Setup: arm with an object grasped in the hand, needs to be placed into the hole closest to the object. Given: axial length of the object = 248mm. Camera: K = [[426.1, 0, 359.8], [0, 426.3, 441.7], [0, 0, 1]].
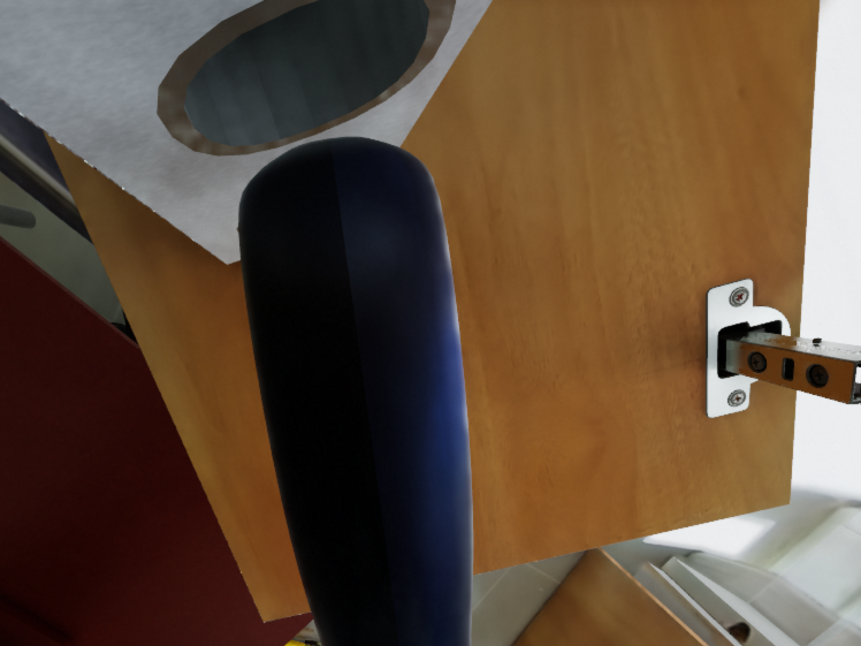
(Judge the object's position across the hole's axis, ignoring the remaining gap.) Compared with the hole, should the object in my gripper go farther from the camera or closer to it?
It should go farther from the camera.

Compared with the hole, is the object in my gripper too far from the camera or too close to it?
It's too close to the camera.

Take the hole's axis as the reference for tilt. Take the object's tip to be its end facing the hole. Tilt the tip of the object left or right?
Left

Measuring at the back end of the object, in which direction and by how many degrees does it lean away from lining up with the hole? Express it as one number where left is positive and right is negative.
+10°
